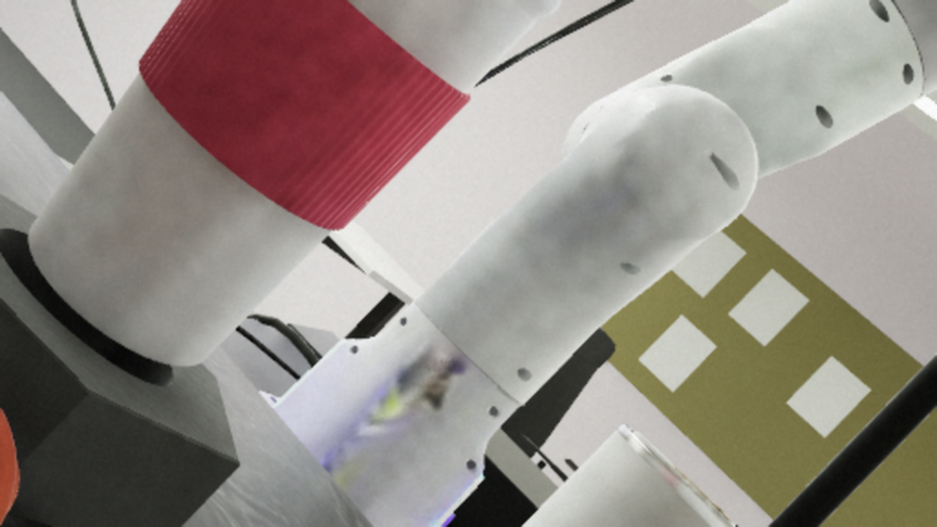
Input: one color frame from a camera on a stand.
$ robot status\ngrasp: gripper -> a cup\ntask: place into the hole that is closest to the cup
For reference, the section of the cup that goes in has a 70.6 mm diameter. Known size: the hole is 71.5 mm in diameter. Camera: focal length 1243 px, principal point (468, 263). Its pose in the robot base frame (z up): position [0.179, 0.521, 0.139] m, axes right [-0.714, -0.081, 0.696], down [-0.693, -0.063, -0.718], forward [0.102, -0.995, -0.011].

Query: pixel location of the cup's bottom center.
(118, 295)
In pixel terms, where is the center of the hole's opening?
(87, 306)
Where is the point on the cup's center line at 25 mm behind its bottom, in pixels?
(166, 237)
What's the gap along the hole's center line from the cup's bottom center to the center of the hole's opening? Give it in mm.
9.2 mm
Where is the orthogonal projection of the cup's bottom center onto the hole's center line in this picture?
(108, 285)
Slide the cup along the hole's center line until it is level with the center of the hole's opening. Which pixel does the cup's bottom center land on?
(97, 316)
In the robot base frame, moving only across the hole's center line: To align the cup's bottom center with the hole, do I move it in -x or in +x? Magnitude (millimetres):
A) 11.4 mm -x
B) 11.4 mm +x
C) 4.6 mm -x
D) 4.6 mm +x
D
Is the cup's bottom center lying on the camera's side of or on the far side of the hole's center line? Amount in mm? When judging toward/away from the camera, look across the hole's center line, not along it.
Can't tell exactly from this view: probably between 4.0 mm to the camera's side and 7.0 mm to the far side. A closer look or another angle would help.
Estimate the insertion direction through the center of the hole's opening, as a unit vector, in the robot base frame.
[0.00, 0.00, -1.00]
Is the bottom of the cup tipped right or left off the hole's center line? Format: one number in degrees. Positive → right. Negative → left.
4
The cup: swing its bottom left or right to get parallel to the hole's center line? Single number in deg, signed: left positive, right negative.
4
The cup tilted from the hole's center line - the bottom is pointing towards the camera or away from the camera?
away
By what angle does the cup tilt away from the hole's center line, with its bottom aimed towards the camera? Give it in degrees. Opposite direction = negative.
-8
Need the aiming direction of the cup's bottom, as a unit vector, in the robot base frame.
[-0.02, -0.15, -0.99]
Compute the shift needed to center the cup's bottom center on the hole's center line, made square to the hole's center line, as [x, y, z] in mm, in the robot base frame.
[4.6, 0.0, 0.0]
